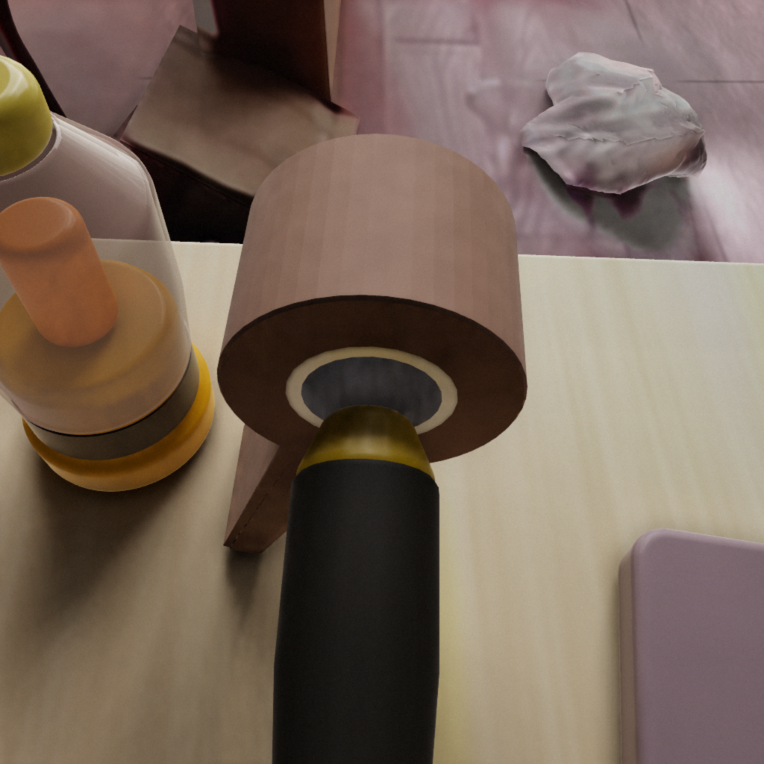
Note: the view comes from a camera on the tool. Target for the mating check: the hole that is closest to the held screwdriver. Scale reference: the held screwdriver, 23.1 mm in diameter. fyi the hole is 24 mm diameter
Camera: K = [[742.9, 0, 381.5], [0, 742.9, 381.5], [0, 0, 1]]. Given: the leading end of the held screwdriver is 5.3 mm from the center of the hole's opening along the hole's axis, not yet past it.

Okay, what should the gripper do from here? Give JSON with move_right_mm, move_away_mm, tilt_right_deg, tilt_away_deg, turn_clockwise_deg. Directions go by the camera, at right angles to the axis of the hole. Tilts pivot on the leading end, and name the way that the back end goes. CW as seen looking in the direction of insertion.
{"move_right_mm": 0.3, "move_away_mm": 2.9, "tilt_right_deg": -1, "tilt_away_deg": -7, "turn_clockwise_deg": 0}
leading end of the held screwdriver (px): (368, 415)
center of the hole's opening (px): (371, 397)
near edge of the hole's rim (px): (374, 356)
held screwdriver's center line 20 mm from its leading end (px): (362, 535)
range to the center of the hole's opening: 12.7 cm
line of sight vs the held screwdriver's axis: 66°
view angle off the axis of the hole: 58°
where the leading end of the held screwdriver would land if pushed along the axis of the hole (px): (370, 388)
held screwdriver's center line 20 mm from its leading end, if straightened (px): (361, 530)
